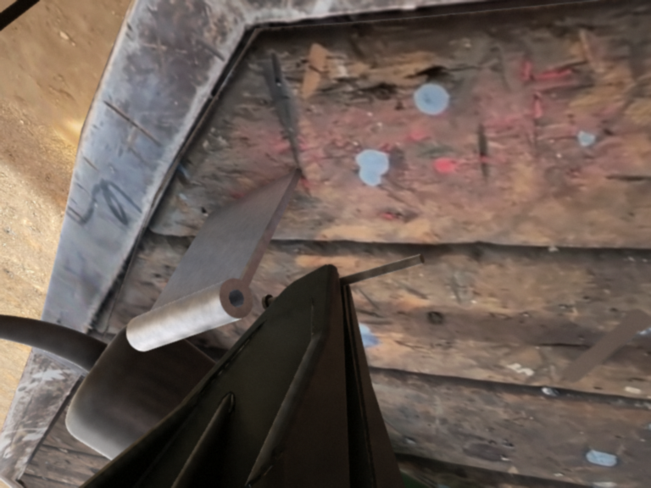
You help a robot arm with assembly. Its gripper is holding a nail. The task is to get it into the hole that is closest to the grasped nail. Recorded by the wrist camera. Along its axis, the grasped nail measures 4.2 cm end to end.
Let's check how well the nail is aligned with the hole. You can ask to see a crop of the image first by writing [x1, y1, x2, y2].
[170, 180, 400, 410]
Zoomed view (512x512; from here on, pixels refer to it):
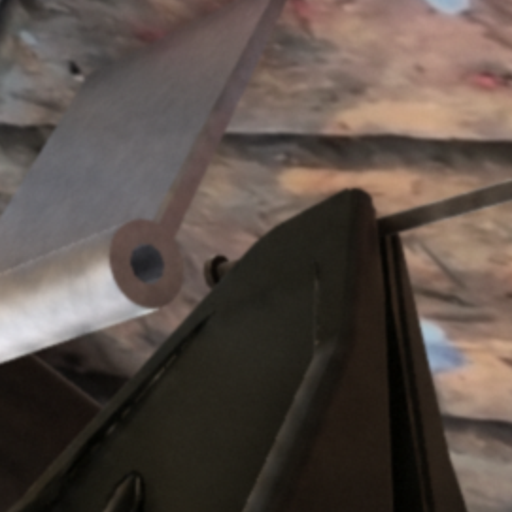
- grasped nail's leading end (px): [215, 274]

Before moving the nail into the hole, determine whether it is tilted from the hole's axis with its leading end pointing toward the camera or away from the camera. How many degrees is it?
toward, 10 degrees

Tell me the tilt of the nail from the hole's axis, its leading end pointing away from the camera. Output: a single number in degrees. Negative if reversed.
-10
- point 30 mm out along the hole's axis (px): [322, 198]
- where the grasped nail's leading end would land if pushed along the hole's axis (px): [125, 306]

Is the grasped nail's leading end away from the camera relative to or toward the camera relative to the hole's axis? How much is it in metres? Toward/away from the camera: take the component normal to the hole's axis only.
toward, 0.0051 m

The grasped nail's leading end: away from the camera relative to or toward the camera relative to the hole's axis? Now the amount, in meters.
toward, 0.0051 m
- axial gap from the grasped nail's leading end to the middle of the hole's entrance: 0.0162 m
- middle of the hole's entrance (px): [147, 263]
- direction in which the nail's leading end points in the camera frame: [-0.80, 0.26, 0.53]
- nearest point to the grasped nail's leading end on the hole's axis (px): [237, 230]
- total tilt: 11 degrees
